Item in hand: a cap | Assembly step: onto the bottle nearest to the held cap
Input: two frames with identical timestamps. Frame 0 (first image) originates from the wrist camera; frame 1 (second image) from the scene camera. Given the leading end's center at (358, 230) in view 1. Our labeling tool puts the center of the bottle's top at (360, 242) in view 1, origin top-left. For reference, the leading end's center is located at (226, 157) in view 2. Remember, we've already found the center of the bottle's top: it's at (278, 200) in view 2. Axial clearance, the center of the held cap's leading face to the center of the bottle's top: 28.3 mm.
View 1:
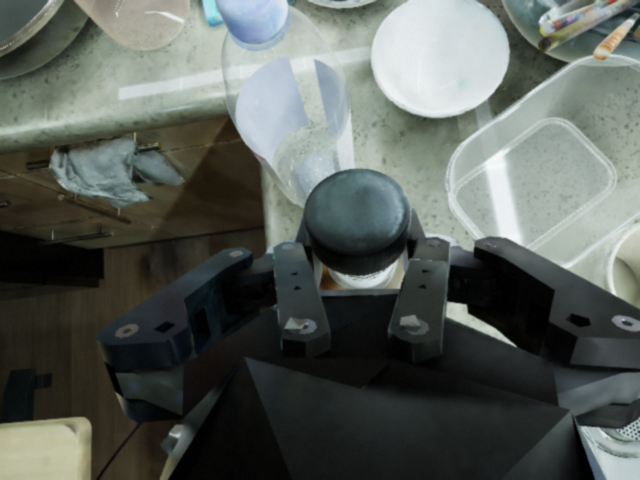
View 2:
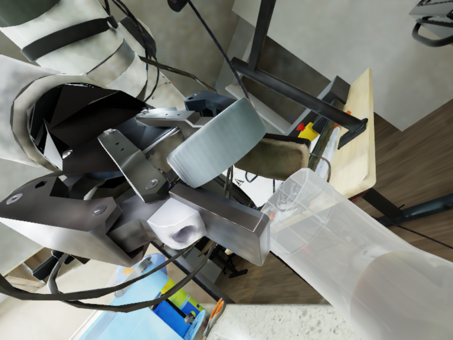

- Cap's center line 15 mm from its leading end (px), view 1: (356, 209)
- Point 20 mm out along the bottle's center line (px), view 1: (360, 234)
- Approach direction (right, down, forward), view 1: [0.12, 0.17, 0.98]
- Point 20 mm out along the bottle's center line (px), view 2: (240, 170)
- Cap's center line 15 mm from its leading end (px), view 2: (204, 128)
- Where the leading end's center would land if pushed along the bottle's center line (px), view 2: (279, 199)
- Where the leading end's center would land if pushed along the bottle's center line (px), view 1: (359, 241)
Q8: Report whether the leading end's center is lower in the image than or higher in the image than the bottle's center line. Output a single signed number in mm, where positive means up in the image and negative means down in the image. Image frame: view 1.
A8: 0
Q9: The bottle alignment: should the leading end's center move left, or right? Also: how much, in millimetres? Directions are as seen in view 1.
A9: Right, 1 mm
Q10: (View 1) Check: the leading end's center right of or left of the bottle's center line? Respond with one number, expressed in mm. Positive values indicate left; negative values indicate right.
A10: 1
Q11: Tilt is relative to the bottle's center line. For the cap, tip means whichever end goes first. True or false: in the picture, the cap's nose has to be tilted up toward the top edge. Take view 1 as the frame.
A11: True
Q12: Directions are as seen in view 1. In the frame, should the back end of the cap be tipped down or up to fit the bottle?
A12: down
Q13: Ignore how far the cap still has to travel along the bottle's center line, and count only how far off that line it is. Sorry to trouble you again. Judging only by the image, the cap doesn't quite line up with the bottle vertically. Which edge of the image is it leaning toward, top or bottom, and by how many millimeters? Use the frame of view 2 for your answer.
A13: Top, 1 mm
